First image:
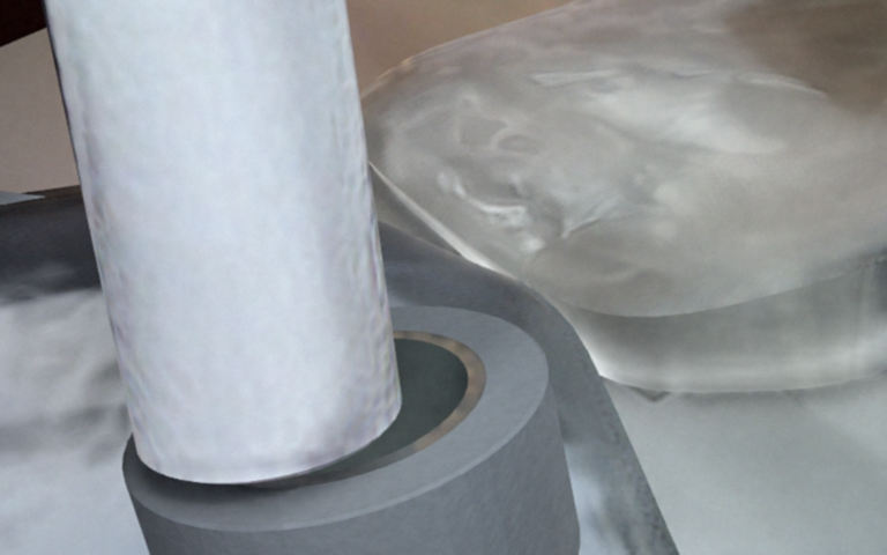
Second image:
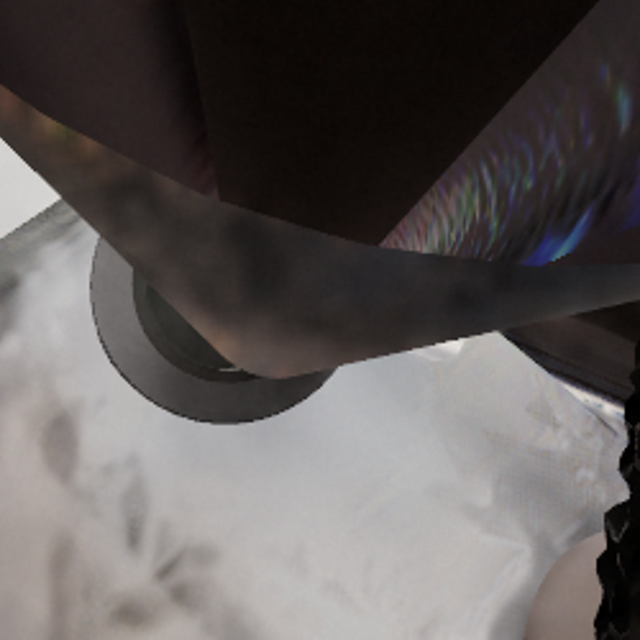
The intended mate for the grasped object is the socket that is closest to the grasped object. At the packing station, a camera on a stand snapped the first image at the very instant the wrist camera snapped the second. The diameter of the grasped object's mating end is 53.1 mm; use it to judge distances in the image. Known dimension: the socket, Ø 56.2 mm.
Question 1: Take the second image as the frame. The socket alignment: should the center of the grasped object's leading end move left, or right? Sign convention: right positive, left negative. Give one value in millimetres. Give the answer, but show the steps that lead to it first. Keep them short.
Leading end at (279, 291), socket at (232, 279)
Gap along the axis ≈ 3.1 mm
Pushed straight in, it lands at (278, 292)
Its miss has a component of 46.1 px right
Scale that way ≈ 3.09 px/mm
Offset = 46.1 / 3.09 = 14.9 mm
=> -14.9

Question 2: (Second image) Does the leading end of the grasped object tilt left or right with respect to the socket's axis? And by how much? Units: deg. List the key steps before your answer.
Leading end at (279, 291)
50 mm back along its center line: (285, 272)
If it were straight, that would be at (304, 278)
The difference has a component of 19.2 px left
At about 3.73 px/mm, that's 19.2 / 3.73 = 5.1 mm
Its rear end leans asin(5.1 / 50) = 6° that way, so its leading end points right
=> right, 6°

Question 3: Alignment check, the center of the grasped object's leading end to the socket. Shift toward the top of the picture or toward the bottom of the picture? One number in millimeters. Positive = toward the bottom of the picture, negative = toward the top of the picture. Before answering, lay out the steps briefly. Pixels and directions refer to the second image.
Leading end at (279, 291), socket at (232, 279)
Gap along the axis ≈ 3.1 mm
Pushed straight in, it lands at (278, 292)
Its miss has a component of 12.2 px toward the bottom of the picture
Scale that way ≈ 3.14 px/mm
Offset = 12.2 / 3.14 = 3.9 mm
=> -3.9

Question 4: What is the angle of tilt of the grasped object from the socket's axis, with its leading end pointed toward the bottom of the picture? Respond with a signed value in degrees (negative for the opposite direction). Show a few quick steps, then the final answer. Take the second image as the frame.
Leading end at (279, 291)
50 mm back along its center line: (285, 272)
If it were straight, that would be at (304, 278)
The difference has a component of 5.9 px toward the top of the picture
At about 3.81 px/mm, that's 5.9 / 3.81 = 1.5 mm
Its rear end leans asin(1.5 / 50) = 2° that way, so its leading end points toward the bottom of the picture
=> 2
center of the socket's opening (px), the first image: (334, 401)
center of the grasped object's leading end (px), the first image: (270, 423)
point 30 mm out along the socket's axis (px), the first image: (299, 269)
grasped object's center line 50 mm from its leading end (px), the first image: (227, 180)
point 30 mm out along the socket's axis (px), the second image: (240, 270)
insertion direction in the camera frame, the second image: [-0.19, 0.25, 0.95]
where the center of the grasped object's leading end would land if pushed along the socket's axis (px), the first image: (274, 436)
